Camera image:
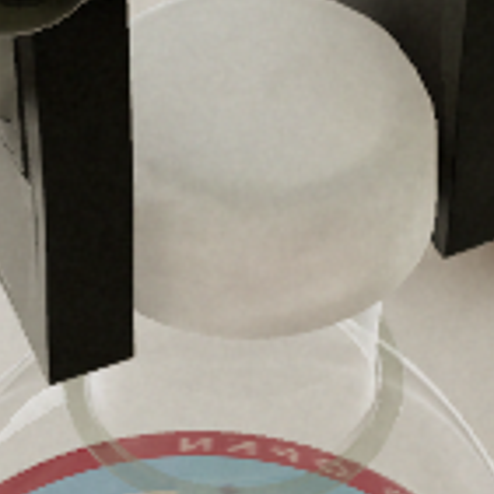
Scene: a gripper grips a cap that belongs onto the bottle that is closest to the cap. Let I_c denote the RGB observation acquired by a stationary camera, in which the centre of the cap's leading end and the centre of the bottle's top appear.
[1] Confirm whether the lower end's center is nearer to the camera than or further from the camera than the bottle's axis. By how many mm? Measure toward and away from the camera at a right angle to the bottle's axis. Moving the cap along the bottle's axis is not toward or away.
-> Further, 2 mm
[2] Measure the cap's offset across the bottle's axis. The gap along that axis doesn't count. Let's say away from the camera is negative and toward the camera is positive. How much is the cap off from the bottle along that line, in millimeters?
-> -2 mm
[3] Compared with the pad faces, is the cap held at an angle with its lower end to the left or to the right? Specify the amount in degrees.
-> 0 degrees
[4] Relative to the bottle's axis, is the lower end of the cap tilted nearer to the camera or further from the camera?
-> Nearer
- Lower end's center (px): (251, 207)
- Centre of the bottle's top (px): (239, 288)
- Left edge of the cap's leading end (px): (66, 202)
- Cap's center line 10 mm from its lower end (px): (250, 113)
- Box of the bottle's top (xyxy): [95, 184, 382, 399]
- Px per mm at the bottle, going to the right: 12.8
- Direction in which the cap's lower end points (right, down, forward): [-0.06, 0.72, 0.70]
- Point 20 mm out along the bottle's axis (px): (252, 109)
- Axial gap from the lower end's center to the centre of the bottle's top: 8 mm
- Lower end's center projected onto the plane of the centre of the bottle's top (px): (246, 273)
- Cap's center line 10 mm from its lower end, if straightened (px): (258, 116)
